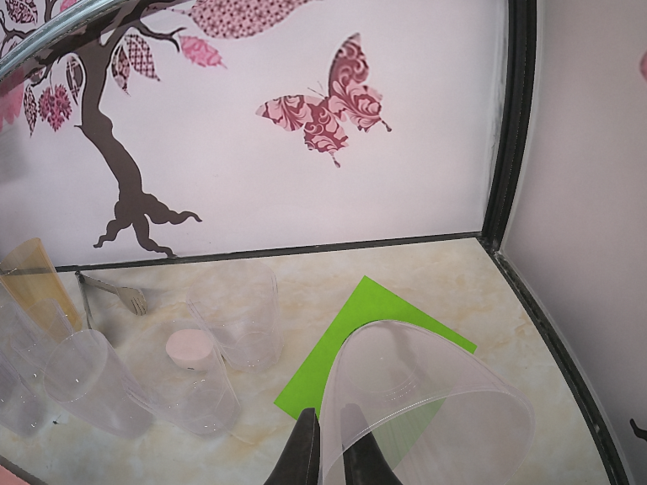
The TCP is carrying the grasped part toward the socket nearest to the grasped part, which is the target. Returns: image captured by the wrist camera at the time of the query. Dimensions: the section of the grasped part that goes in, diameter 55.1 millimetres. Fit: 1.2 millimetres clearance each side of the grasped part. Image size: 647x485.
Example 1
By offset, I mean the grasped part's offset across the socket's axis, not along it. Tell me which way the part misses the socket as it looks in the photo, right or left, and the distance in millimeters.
Left, 3 millimeters
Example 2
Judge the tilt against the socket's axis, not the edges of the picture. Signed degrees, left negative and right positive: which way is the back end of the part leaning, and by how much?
+8.4°
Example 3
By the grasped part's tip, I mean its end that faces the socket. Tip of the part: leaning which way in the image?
Left
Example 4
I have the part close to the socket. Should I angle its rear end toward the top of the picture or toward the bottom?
Top
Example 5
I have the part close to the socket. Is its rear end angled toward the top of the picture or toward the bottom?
Bottom
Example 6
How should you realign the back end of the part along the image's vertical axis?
Tilt it up
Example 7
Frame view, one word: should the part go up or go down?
down
